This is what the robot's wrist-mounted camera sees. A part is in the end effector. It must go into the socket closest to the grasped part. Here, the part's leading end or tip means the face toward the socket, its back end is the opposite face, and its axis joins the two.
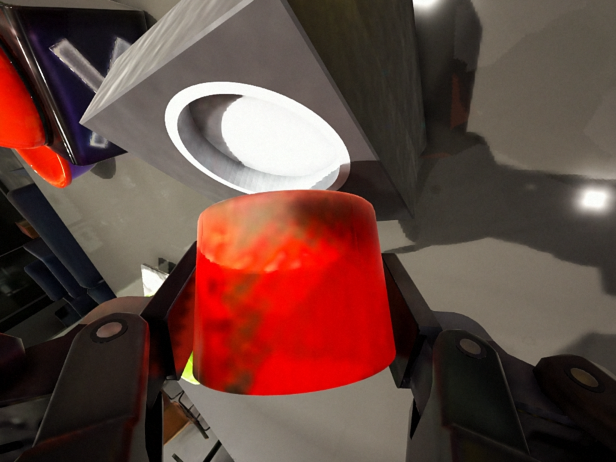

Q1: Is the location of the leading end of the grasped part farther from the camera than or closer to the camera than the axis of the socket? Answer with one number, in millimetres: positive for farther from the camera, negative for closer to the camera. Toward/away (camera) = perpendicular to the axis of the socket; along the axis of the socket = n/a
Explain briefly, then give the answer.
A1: Leading end at [287, 213], socket at [260, 158]
Gap along the axis ≈ 19.6 mm
Pushed straight in, it lands at [299, 162]
Its miss has a component of 7.8 px closer to the camera
Scale that way ≈ 1.58 px/mm
Offset = 7.8 / 1.58 = 4.9 mm
Answer: -4.9
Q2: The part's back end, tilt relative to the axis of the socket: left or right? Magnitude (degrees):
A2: right, 17°
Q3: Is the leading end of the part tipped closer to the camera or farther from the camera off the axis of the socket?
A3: closer
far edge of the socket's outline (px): [255, 192]
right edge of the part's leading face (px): [364, 211]
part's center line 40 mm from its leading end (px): [296, 344]
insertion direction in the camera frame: [0.18, -0.92, 0.34]
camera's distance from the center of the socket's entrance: 10.2 cm
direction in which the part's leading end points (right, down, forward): [-0.08, -0.98, 0.16]
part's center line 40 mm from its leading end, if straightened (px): [257, 346]
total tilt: 18°
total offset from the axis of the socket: 14.2 mm
